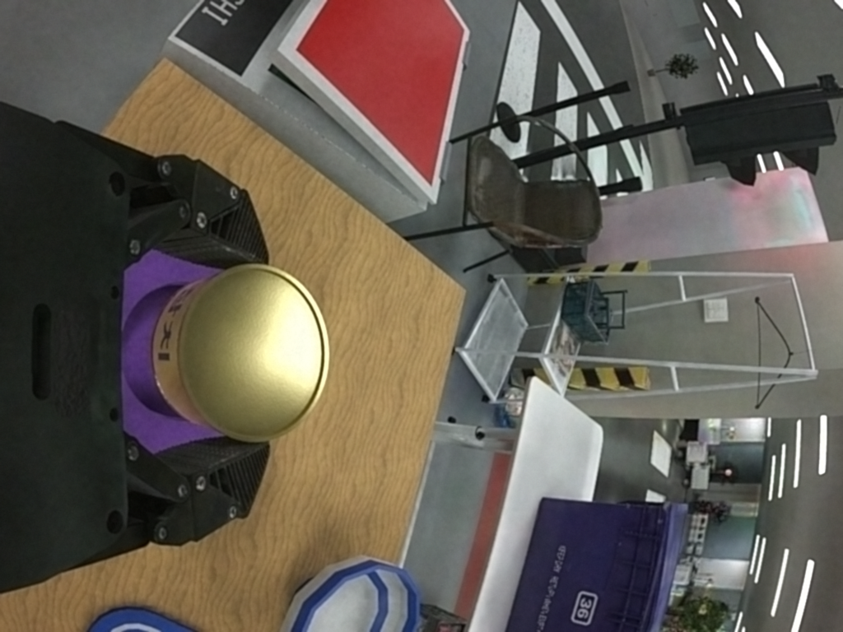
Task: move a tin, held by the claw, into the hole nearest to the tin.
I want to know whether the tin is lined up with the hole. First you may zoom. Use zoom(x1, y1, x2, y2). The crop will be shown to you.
zoom(80, 200, 350, 470)
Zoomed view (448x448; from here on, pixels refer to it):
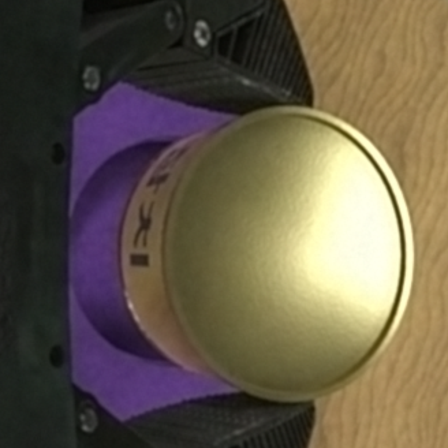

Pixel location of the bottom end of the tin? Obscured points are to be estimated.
x=232, y=253

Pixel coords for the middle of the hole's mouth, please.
x=176, y=251

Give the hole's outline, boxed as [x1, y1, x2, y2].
[66, 136, 277, 367]

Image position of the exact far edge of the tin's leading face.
x=333, y=257

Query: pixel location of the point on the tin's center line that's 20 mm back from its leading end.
x=264, y=253

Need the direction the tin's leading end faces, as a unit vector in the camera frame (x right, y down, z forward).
[-0.81, 0.07, 0.59]

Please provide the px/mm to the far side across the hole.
2.8

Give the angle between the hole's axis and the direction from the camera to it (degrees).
15.4°

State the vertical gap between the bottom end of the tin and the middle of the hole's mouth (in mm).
34 mm

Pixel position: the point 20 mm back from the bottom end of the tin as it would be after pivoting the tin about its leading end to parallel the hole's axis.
x=257, y=254

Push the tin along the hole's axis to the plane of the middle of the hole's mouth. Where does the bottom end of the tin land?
x=199, y=252

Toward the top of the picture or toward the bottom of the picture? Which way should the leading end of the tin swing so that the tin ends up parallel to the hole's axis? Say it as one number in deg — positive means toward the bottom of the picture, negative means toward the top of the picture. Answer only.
-0.8

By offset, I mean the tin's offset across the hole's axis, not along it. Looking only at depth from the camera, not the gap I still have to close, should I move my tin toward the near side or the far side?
Toward the near side.

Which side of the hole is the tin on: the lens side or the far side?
the far side

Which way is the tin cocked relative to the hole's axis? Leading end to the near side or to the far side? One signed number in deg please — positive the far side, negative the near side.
-6.1

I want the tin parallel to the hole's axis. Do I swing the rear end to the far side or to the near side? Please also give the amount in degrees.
near side, 6.1°

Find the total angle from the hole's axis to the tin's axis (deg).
6.1°
